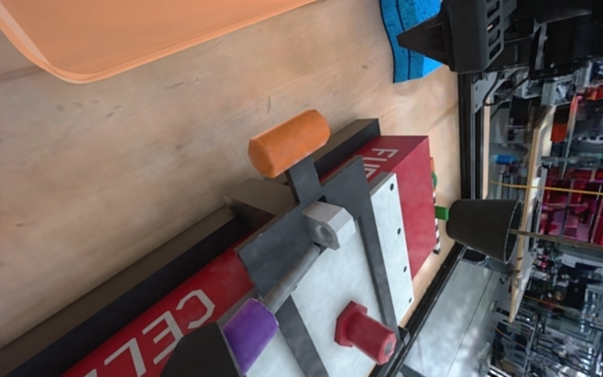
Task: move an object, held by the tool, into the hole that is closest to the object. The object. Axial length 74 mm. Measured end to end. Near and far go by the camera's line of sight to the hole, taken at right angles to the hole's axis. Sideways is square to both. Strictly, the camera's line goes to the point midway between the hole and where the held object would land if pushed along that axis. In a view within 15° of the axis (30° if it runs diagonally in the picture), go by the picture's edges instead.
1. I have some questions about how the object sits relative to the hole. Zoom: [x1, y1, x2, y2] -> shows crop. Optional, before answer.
[240, 190, 360, 310]
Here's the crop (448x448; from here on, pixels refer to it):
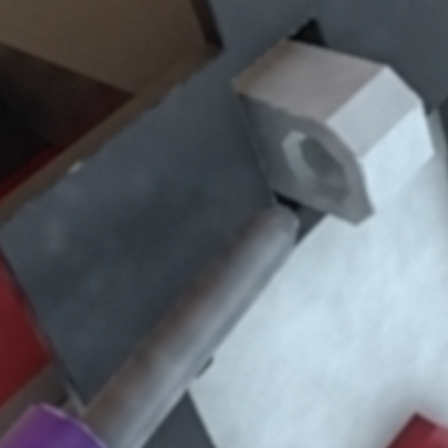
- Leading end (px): (288, 214)
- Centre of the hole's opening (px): (316, 167)
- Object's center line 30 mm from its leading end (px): (117, 422)
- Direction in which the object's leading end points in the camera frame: [0.58, -0.51, 0.64]
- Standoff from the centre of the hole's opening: 7 mm
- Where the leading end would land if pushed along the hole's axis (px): (328, 176)

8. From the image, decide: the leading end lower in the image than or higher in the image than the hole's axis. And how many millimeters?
Lower, 2 mm

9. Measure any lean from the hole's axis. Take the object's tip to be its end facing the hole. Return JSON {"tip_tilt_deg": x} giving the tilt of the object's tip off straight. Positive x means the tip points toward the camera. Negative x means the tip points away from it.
{"tip_tilt_deg": -8.0}

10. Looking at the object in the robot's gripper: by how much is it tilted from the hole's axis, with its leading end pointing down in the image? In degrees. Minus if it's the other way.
-6.0

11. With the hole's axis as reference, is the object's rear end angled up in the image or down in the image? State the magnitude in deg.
Down, 6.0°
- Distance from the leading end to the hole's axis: 2 mm
